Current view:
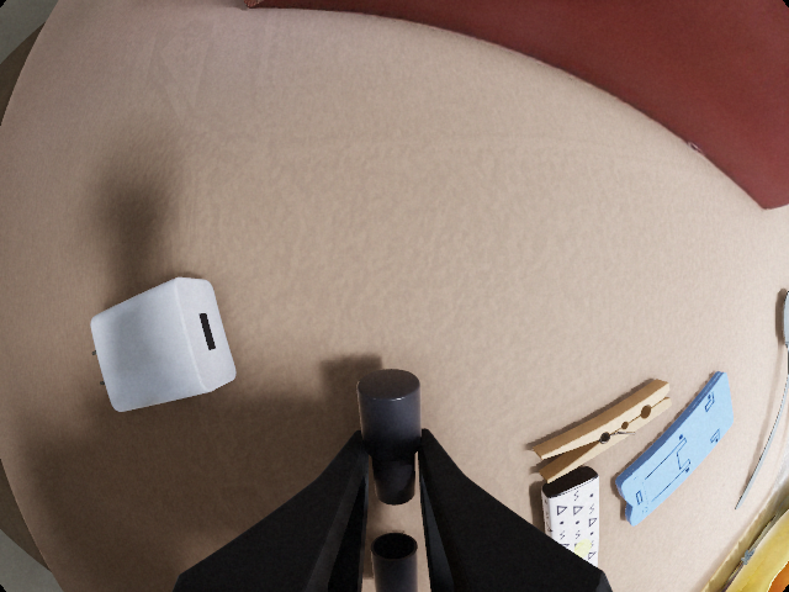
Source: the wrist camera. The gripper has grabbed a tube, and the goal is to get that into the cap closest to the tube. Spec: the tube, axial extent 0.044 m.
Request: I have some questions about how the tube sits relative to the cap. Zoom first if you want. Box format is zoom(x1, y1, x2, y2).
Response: zoom(240, 272, 560, 592)
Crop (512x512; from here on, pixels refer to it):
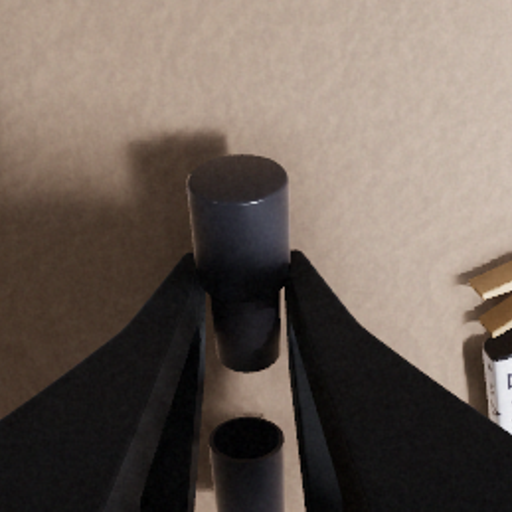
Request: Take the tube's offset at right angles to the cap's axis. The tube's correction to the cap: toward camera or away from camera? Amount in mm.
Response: Away from camera, 1 mm.
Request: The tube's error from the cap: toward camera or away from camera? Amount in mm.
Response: Toward camera, 1 mm.
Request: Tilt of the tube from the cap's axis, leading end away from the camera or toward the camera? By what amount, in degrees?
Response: 14 deg away
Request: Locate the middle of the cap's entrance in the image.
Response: [246, 438]
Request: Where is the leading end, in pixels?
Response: [248, 349]
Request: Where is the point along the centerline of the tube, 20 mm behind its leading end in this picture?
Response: [244, 281]
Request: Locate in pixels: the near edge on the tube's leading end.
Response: [250, 373]
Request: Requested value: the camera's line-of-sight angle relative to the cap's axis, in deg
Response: 48
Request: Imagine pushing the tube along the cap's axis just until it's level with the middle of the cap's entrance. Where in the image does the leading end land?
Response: [253, 441]
